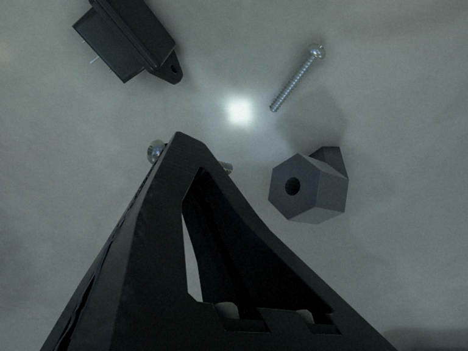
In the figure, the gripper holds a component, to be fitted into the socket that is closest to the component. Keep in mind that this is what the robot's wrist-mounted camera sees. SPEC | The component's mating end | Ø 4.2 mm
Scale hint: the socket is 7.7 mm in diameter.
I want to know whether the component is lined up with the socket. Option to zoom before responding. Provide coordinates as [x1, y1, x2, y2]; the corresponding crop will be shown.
[210, 130, 320, 240]
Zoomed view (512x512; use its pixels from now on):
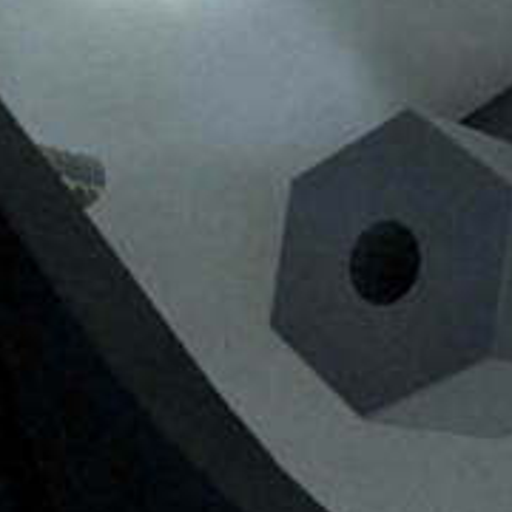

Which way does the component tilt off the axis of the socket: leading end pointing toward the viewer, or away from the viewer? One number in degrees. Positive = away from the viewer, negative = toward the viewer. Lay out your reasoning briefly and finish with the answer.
If it were straight, the component would be seen about 48° from end-on
It's seen about 48° from end-on
Its rear end leans 48 - 48 = 0°
Answer: 0

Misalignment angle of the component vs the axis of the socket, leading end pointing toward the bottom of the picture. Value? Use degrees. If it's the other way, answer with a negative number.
-1

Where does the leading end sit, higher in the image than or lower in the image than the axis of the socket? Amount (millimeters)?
Higher, 0.5 mm

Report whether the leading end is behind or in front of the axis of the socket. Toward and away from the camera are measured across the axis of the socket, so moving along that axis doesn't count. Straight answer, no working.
Behind

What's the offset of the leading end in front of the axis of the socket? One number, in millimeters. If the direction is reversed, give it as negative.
-7.9

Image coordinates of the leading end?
[95, 184]

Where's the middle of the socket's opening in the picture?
[384, 262]

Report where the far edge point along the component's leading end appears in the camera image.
[78, 179]

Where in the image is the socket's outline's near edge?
[419, 271]

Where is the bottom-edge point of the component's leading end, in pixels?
[89, 209]

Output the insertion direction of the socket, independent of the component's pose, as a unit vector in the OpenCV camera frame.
[0.71, 0.17, 0.68]

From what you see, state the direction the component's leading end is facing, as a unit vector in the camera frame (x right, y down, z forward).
[0.71, 0.15, 0.68]

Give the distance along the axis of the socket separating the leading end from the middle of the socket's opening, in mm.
28.0 mm

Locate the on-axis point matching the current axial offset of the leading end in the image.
[162, 207]
